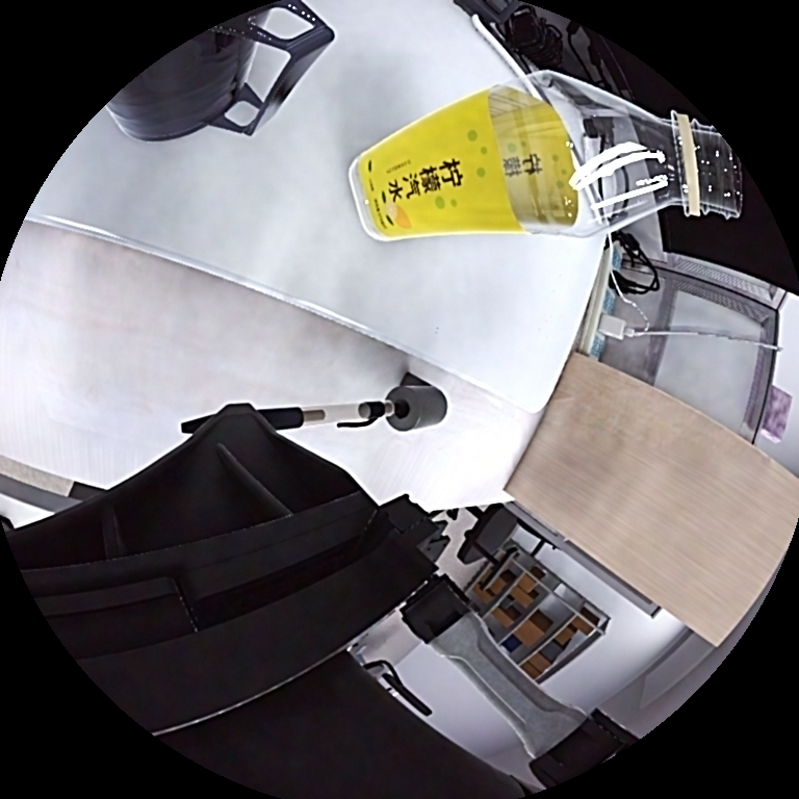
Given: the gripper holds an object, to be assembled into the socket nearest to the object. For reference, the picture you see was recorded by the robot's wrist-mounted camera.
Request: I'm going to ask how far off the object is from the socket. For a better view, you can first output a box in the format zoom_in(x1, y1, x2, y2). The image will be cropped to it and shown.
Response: zoom_in(330, 360, 440, 470)
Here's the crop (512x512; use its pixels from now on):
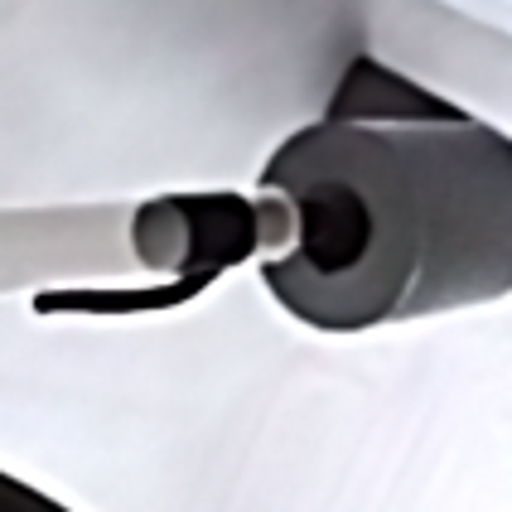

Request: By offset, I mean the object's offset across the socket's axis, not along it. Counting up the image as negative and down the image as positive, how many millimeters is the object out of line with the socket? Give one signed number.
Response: -2 mm

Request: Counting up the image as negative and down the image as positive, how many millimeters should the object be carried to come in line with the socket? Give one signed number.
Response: +2 mm

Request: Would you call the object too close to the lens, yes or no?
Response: Yes

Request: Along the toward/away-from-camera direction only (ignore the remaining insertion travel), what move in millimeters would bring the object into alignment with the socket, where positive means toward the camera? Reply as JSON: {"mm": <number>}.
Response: {"mm": -3}
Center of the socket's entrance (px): x=331, y=228
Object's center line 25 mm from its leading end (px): x=204, y=230
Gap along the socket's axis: 8 mm
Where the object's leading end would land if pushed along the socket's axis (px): x=343, y=216
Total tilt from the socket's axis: 1 degree
